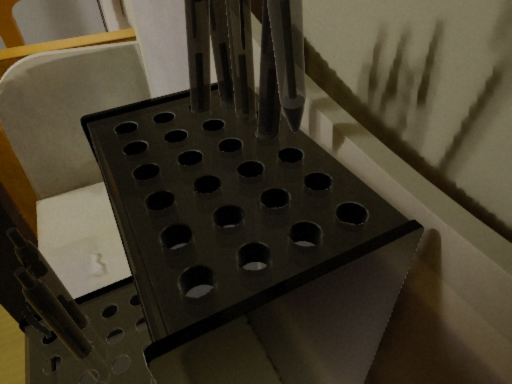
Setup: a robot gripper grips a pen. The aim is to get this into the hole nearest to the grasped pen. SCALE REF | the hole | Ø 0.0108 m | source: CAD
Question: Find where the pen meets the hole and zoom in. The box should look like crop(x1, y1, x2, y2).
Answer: crop(250, 60, 390, 200)
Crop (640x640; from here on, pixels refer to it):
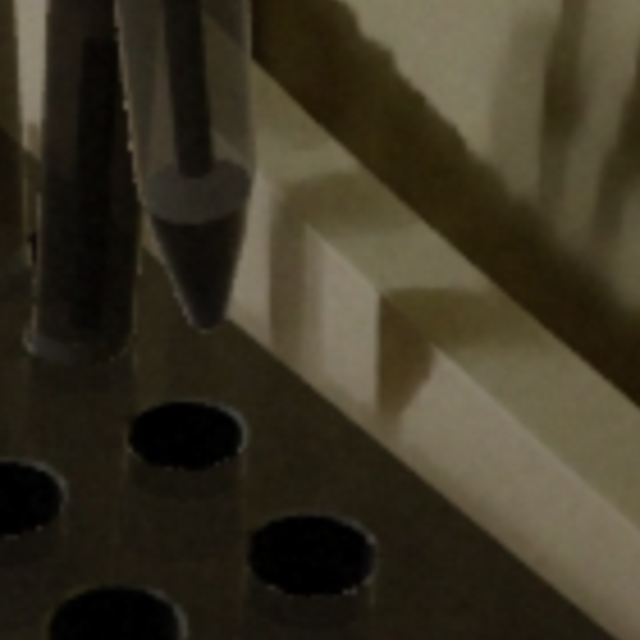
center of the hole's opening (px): x=184, y=433
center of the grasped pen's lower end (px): x=207, y=323
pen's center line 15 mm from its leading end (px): x=196, y=188
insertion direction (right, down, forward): [0.03, 0.75, 0.66]
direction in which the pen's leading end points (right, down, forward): [0.15, 0.64, 0.75]
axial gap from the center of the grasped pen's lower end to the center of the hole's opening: 8.3 mm
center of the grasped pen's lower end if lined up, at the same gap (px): x=188, y=357
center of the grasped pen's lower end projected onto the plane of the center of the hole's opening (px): x=204, y=398
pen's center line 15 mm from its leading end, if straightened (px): x=215, y=173
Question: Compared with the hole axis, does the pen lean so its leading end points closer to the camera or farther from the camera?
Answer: farther
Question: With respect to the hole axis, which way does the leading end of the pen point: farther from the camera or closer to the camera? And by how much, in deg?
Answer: 9° farther
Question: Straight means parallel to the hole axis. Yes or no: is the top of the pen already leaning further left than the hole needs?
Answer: yes
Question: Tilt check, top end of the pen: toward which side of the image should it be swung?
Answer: Right
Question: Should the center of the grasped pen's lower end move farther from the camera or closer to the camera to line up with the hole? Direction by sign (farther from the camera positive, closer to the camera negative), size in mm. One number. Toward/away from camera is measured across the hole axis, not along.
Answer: -6.0
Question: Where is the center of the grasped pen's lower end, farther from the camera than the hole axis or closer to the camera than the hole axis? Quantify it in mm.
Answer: 6.0 mm farther
